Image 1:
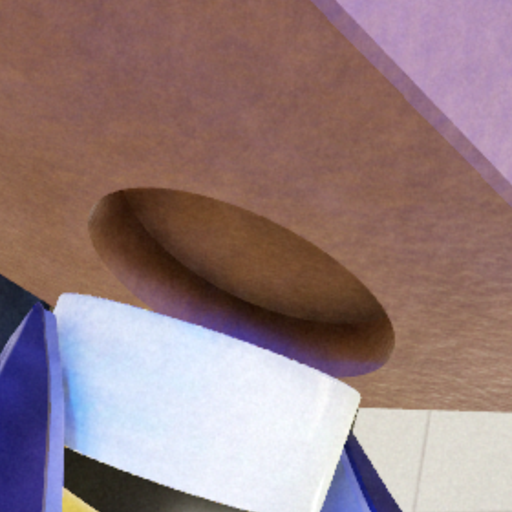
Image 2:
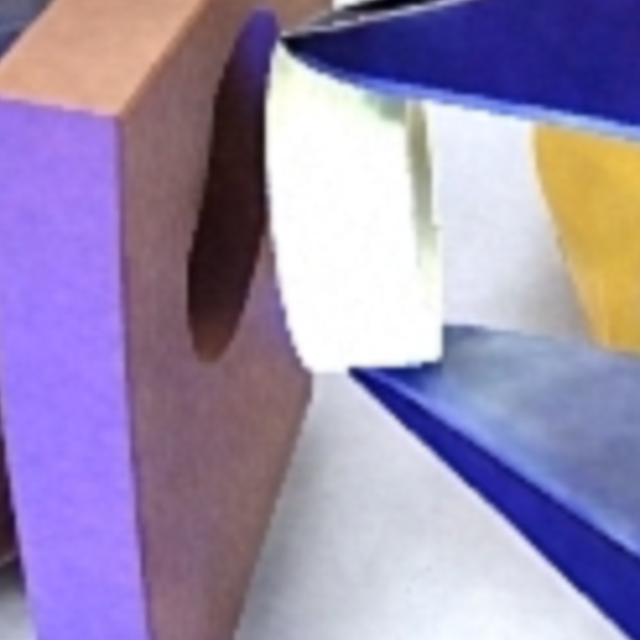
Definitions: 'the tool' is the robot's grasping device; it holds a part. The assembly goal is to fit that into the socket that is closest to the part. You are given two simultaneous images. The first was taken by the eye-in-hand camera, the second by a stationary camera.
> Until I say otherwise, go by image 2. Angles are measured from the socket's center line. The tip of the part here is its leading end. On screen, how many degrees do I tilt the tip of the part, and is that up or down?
14.2°, up
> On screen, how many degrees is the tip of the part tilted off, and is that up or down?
14.2°, down
